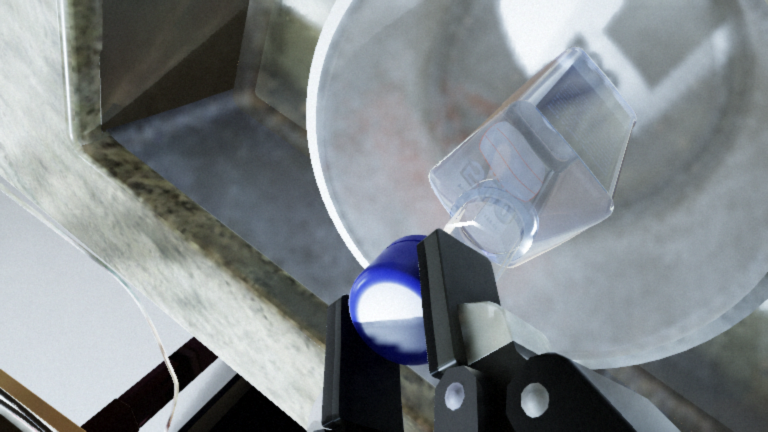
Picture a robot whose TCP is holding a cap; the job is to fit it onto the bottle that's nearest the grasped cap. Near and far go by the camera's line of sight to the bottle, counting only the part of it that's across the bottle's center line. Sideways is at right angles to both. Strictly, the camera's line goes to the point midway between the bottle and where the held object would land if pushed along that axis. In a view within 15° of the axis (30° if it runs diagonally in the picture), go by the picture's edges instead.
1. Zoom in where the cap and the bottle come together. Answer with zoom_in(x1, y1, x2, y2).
zoom_in(320, 130, 570, 380)
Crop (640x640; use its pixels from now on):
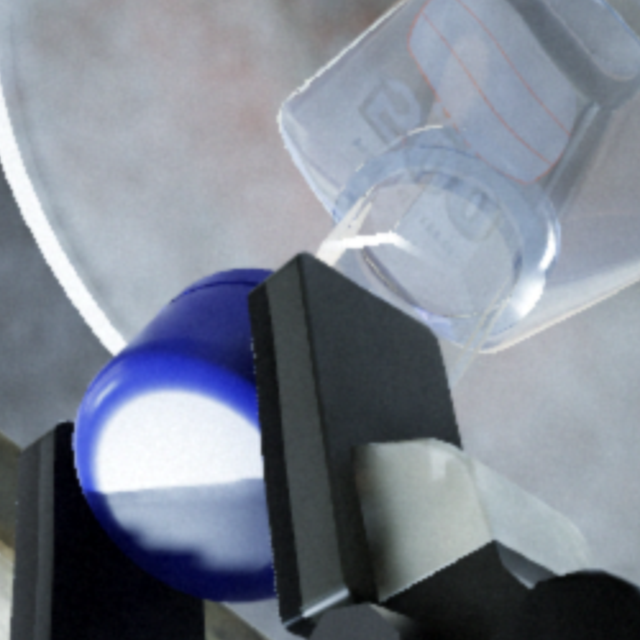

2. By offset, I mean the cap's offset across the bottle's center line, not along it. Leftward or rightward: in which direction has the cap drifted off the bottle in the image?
Leftward

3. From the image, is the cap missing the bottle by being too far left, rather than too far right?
Yes

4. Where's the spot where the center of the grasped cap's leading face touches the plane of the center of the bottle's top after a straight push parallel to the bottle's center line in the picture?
[346, 287]

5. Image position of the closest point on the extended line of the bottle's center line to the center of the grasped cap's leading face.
[313, 427]

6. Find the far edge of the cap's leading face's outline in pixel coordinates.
[209, 478]

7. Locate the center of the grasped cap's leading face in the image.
[268, 392]

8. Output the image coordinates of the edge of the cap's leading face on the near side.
[334, 296]

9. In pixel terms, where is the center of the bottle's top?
[386, 317]

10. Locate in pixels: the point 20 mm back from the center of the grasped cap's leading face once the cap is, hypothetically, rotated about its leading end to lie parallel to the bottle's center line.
[190, 498]

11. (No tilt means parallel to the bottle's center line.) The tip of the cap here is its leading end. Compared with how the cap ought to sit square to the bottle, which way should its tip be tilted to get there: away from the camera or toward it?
Toward it

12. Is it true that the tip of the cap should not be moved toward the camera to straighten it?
No
